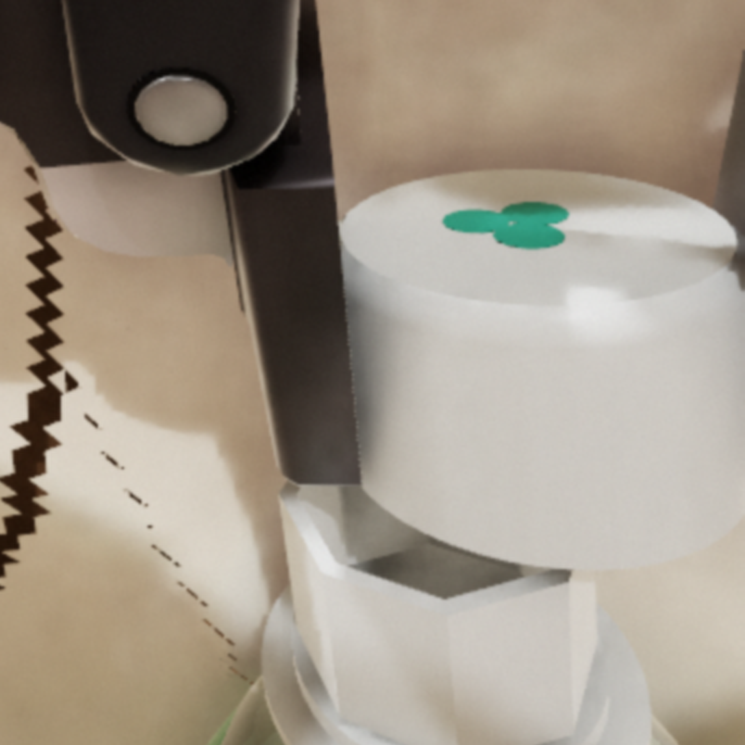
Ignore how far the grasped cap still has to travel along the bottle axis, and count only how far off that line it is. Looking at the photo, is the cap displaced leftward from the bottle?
No
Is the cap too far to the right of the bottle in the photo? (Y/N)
Y
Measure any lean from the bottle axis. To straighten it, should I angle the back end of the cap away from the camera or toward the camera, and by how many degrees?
Toward the camera, 6 degrees
